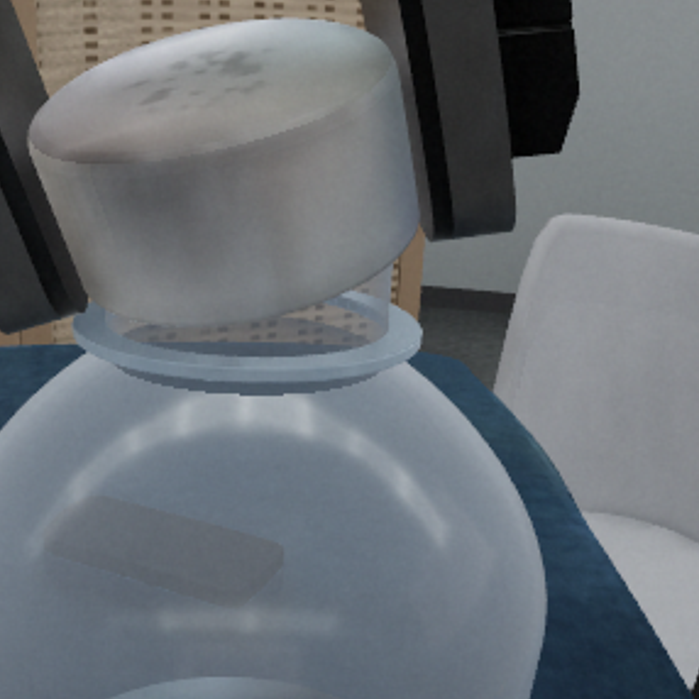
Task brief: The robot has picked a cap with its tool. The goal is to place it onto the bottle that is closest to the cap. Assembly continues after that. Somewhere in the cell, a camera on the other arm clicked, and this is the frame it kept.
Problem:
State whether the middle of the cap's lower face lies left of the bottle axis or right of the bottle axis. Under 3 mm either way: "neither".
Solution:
neither

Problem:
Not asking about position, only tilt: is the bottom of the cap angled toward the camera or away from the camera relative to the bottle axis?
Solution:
away

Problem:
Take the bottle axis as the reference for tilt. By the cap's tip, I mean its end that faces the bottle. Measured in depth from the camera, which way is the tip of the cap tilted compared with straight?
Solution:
Away from the camera

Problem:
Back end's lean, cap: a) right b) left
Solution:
b

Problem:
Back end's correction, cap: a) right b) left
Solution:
a

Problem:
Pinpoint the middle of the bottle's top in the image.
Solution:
x=247, y=314

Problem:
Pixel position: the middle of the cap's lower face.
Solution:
x=246, y=230

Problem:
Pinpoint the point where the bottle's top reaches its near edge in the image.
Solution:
x=246, y=368

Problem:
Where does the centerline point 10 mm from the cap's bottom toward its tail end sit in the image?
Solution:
x=219, y=130

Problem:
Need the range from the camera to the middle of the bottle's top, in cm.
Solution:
9.4 cm

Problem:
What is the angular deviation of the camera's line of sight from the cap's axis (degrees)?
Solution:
62

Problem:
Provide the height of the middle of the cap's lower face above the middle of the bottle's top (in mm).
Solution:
8

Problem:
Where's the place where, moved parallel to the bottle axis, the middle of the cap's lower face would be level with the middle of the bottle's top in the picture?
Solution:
x=245, y=314
